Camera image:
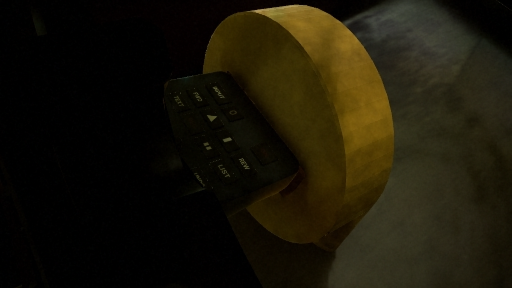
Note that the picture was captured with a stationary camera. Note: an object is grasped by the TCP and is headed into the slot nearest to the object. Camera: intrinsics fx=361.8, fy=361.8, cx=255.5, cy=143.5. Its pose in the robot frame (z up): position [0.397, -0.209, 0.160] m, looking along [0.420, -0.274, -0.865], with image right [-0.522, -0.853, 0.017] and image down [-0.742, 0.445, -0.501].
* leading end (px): [257, 130]
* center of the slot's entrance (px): [256, 134]
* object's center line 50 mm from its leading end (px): [130, 169]
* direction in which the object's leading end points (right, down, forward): [0.80, -0.27, 0.54]
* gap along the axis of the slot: 2 mm
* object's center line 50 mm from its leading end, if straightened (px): [129, 173]
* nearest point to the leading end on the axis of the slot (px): [253, 135]
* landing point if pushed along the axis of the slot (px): [260, 129]

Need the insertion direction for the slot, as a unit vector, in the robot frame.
[0.00, -0.96, -0.27]

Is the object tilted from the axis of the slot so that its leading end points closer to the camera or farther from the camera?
farther

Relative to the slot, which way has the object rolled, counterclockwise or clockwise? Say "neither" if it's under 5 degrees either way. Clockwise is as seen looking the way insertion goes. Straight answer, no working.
neither

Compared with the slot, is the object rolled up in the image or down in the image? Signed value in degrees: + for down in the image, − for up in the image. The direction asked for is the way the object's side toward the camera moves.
0

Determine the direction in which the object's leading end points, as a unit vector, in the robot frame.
[0.01, -0.95, -0.32]

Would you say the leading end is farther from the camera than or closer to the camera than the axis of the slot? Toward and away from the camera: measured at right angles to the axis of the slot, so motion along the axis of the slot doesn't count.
closer

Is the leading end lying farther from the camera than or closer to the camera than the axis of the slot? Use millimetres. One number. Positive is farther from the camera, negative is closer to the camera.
-4

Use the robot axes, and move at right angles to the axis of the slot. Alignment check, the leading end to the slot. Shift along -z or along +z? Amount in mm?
-z, 4 mm

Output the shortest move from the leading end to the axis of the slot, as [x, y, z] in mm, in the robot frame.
[0.9, 1.2, -4.4]

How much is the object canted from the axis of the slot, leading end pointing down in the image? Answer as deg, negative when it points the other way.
+1

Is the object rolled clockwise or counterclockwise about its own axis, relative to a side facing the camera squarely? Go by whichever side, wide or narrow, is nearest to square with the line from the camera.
counterclockwise
